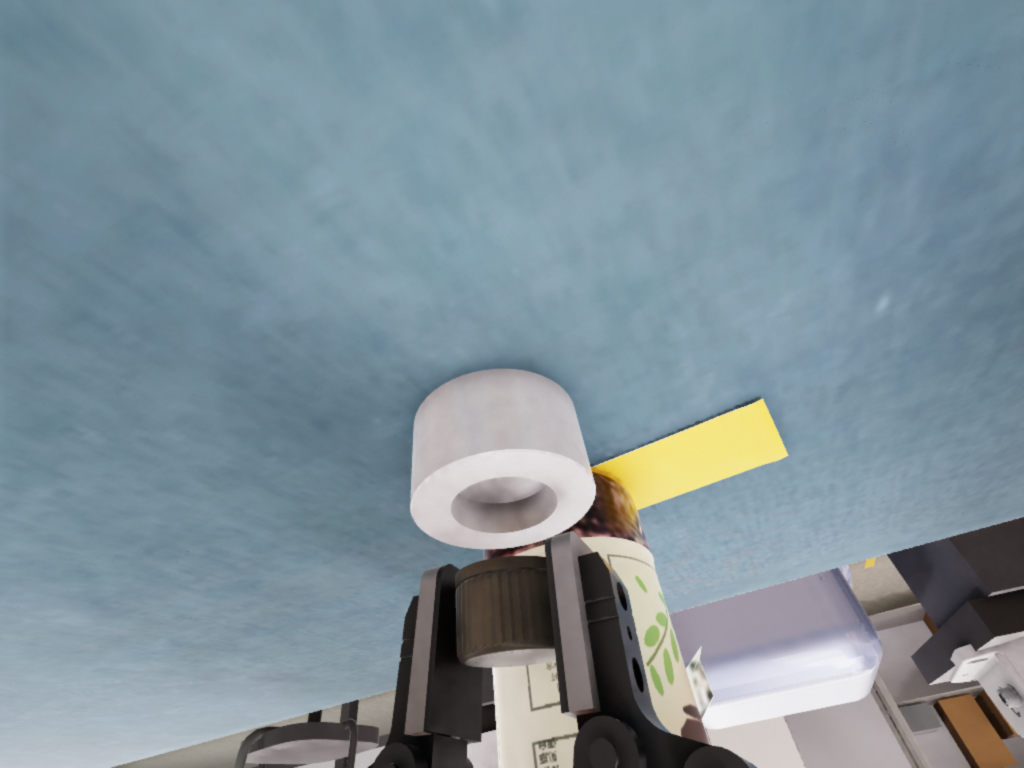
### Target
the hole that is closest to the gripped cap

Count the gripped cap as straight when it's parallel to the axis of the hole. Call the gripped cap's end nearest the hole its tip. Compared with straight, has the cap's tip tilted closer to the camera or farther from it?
Closer to the camera.

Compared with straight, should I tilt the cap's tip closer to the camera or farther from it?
Farther from the camera.

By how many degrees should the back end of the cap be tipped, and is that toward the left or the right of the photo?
2°, toward the right.
